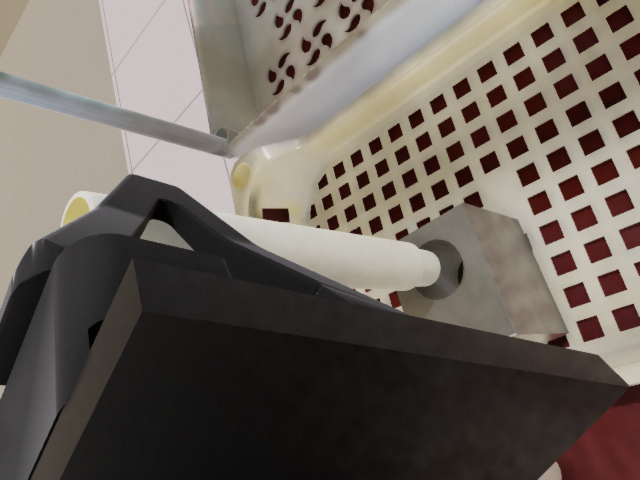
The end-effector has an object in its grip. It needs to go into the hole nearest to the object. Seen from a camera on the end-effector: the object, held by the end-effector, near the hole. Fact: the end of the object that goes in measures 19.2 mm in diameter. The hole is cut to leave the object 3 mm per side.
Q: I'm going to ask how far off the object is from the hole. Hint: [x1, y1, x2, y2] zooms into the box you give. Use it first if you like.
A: [300, 170, 490, 360]
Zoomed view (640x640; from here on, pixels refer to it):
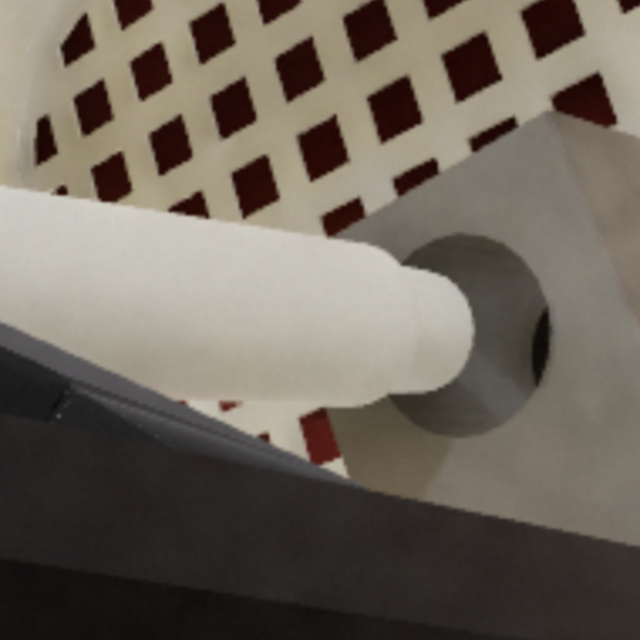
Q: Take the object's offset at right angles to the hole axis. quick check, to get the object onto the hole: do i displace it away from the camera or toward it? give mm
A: toward the camera, 2.4 mm
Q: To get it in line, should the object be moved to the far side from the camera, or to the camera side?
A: To the camera side, 2.4 mm.
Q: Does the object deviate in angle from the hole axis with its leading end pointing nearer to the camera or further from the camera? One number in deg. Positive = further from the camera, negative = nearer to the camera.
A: -1
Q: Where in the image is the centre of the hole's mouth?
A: (458, 335)
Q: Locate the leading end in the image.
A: (421, 331)
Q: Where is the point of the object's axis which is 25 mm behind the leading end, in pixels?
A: (296, 319)
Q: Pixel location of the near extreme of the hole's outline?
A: (550, 347)
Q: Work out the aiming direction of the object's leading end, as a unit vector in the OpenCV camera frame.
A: [0.70, 0.09, 0.71]
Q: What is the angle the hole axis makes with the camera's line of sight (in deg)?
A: 32°
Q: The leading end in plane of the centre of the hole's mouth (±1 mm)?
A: No
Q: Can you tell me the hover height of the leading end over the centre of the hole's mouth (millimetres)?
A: 4.5 mm
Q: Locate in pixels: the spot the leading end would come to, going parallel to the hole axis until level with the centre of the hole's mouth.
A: (441, 334)
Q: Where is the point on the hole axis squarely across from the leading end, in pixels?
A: (438, 332)
